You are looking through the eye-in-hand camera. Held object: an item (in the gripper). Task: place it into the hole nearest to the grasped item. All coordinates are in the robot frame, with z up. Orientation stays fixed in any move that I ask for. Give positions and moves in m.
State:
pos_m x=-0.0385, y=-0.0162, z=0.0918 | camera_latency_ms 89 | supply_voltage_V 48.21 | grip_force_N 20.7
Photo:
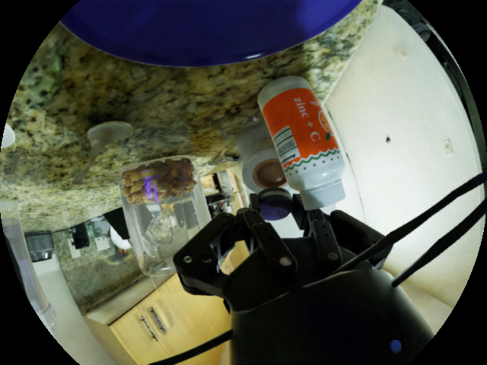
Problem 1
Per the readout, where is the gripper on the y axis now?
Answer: -0.0162

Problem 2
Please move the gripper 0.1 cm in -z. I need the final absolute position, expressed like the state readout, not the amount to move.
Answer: x=-0.0385, y=-0.0162, z=0.0908
